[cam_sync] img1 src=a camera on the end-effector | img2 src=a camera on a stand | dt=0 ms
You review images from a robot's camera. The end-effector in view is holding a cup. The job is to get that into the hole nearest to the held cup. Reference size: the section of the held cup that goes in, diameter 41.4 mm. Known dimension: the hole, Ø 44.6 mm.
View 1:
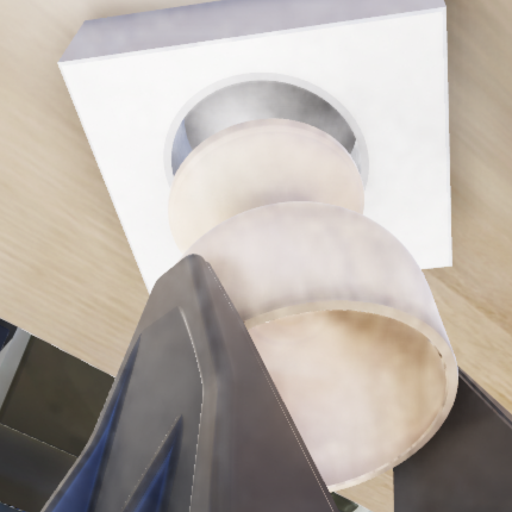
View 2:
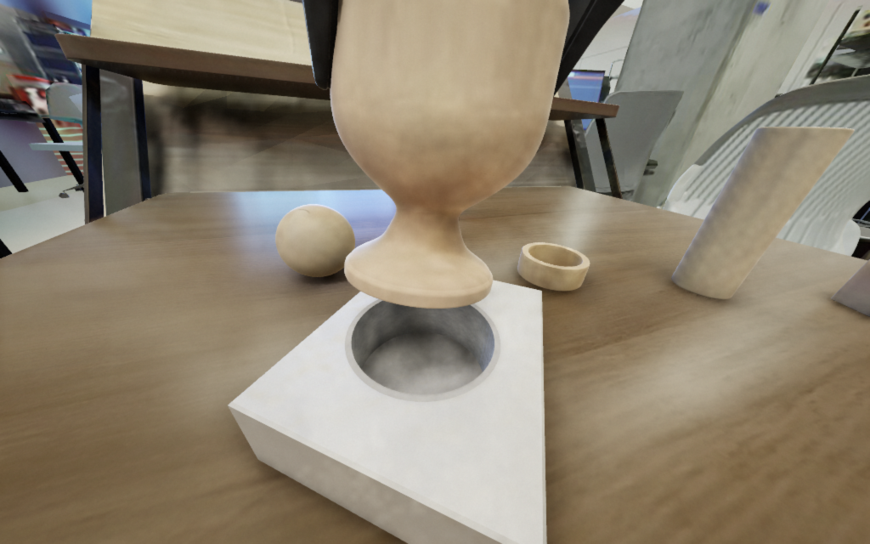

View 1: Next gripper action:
Swing the cup's rear end 11° left, pivoting on its leading end. Move the cup 3.0 mm away from the camera. Then push it straight in.
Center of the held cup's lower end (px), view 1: (266,205)
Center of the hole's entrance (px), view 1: (266,169)
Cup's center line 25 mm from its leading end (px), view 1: (283,280)
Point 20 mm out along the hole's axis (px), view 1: (261,218)
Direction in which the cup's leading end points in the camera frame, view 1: [-0.17, -0.66, 0.73]
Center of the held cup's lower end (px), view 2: (419,274)
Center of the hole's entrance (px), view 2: (424,330)
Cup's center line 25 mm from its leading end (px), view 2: (431,183)
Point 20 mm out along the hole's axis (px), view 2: (426,276)
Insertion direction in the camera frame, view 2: [-0.05, 0.87, 0.48]
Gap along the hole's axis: 19.1 mm
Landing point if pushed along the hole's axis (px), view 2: (418,325)
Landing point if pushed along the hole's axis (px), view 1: (271,158)
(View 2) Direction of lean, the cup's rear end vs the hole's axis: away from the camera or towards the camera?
Away
